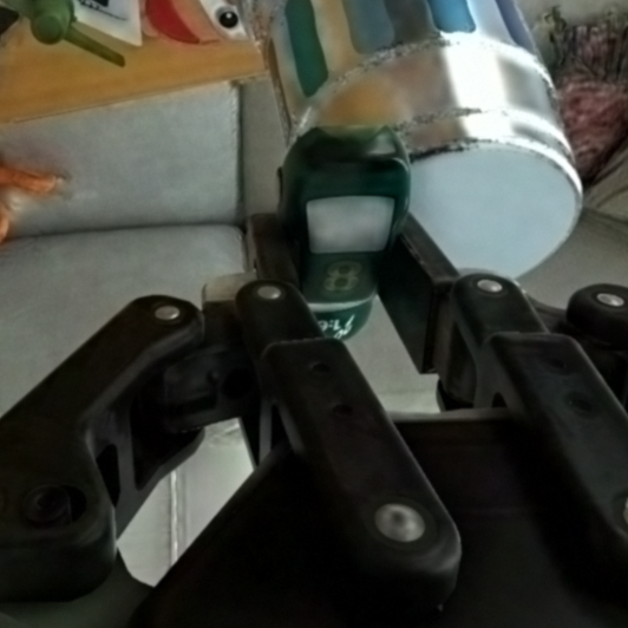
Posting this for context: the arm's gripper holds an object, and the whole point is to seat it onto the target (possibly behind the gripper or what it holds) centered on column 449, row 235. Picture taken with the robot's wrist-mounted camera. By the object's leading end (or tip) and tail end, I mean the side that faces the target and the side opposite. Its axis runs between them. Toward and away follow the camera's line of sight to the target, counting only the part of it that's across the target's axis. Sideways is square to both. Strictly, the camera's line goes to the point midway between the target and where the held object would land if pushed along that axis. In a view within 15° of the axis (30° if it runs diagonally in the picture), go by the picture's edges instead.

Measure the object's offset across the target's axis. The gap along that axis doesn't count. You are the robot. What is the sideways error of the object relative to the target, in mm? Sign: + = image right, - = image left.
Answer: -29.1 mm

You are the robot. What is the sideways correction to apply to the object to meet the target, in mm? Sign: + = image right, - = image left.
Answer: +29.1 mm

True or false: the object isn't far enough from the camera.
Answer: True
